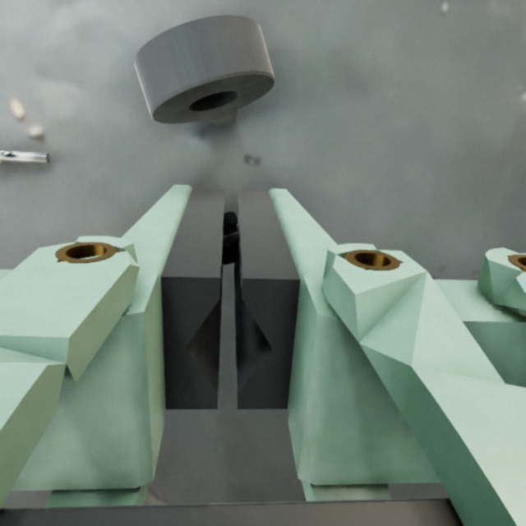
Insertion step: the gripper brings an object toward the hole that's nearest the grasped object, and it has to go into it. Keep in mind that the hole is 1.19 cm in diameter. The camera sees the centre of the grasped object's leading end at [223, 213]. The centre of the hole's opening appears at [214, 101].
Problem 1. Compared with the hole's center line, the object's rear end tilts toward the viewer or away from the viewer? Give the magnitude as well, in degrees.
toward, 2°
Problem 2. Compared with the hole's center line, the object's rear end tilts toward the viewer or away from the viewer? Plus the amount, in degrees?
toward, 2°
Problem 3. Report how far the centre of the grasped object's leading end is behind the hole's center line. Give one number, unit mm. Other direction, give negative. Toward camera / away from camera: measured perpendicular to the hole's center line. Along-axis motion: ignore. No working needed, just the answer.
-2.0
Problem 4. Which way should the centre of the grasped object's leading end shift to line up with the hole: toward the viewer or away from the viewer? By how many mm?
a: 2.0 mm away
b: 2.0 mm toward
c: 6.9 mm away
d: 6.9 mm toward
a
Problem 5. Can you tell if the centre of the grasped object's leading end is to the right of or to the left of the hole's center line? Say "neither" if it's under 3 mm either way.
left
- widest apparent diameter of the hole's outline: 52 px
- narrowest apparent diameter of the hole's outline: 14 px
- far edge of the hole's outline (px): [215, 108]
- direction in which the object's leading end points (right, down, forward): [-0.30, -0.95, -0.09]
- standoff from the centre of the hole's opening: 25.2 mm
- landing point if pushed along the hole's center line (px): [190, 105]
